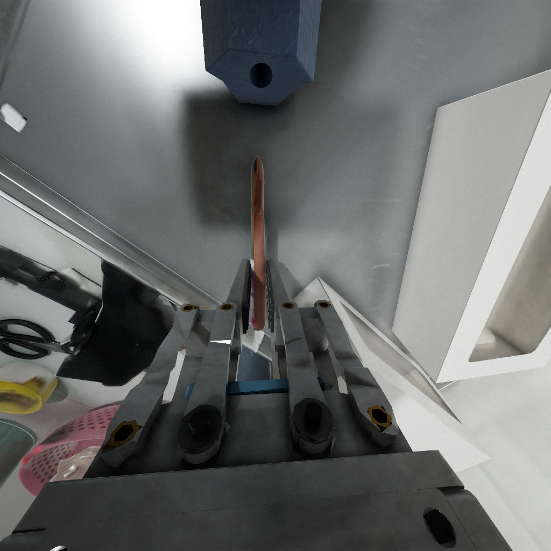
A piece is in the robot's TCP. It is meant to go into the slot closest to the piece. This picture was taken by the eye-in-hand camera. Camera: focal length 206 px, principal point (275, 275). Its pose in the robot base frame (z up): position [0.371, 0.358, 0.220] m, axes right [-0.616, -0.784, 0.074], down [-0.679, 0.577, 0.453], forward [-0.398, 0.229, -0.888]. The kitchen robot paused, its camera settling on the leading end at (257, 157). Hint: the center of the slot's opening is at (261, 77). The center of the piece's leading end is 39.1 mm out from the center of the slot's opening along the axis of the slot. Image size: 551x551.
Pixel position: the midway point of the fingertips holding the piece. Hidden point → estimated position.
(258, 271)
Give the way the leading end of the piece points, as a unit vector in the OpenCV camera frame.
[0.02, -0.92, -0.40]
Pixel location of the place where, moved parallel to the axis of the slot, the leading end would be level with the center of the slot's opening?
(257, 84)
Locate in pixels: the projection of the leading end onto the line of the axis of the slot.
(259, 156)
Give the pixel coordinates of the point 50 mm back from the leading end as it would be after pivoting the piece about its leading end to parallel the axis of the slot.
(256, 228)
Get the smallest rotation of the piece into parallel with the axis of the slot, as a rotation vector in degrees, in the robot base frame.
[-2, -3, -1]
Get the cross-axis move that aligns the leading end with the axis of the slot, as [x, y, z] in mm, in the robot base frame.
[-1.2, -1.4, 11.6]
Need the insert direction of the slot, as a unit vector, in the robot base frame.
[0.75, -0.66, 0.00]
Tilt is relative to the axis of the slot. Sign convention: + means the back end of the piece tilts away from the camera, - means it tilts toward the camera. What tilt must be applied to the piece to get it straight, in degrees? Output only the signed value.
+4
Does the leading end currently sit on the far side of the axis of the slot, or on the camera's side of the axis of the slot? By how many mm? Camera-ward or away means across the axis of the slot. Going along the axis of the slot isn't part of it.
far side, 11.6 mm
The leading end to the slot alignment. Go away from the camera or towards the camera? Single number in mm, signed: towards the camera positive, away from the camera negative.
+11.6
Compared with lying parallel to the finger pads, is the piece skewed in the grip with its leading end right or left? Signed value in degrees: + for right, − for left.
0
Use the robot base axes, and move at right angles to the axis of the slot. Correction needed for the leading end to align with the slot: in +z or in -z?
+z
